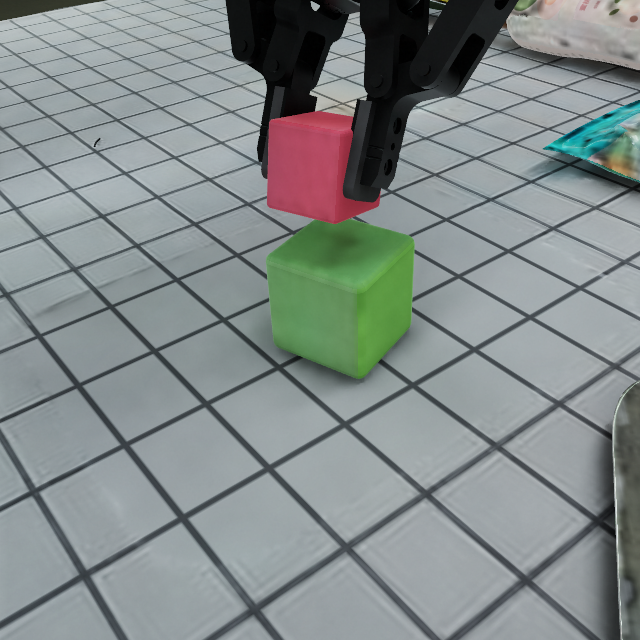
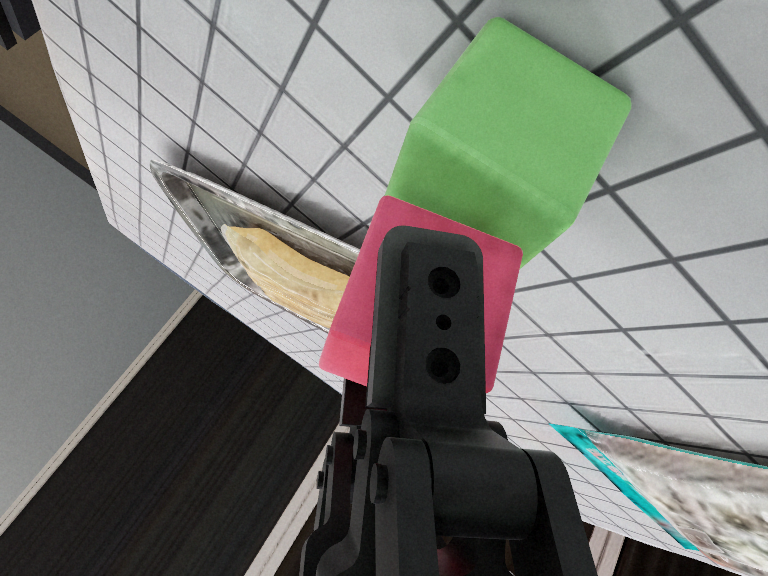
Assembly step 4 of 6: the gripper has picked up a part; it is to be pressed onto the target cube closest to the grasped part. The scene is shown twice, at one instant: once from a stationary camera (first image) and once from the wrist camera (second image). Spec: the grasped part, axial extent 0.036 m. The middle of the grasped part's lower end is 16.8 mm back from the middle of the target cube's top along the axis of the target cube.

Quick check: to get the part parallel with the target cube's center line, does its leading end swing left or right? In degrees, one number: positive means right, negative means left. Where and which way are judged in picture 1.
5
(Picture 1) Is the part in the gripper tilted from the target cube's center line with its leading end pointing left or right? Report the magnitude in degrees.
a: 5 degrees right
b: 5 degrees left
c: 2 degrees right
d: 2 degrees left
b
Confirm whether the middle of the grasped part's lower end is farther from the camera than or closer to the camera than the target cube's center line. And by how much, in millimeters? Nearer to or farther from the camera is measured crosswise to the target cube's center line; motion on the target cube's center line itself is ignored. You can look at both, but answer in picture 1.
3 mm farther
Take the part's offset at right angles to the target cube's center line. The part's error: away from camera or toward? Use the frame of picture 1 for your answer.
Away from the camera.
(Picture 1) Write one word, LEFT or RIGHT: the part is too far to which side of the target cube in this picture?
LEFT
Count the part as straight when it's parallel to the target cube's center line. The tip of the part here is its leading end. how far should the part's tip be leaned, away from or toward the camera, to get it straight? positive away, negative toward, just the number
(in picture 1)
+12°
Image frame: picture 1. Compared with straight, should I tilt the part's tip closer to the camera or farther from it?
Farther from the camera.
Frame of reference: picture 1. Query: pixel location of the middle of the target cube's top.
(340,244)
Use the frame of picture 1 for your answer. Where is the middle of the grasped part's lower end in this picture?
(323,207)
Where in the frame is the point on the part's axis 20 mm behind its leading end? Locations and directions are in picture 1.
(326,160)
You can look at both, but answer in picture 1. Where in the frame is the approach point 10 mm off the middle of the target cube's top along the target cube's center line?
(340,224)
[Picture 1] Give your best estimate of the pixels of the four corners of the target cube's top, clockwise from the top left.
(264,254), (324,209), (414,235), (359,286)
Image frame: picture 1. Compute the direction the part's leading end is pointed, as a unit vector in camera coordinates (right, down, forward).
[-0.06, 0.91, 0.42]
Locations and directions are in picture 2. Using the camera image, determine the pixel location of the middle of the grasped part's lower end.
(433,251)
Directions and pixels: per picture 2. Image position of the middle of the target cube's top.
(458,220)
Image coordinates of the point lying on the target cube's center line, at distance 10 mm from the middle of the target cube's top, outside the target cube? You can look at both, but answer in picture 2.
(442,246)
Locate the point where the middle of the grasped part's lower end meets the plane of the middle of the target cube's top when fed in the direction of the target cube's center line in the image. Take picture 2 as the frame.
(462,206)
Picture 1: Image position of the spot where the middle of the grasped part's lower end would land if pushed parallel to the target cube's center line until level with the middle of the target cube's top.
(325,241)
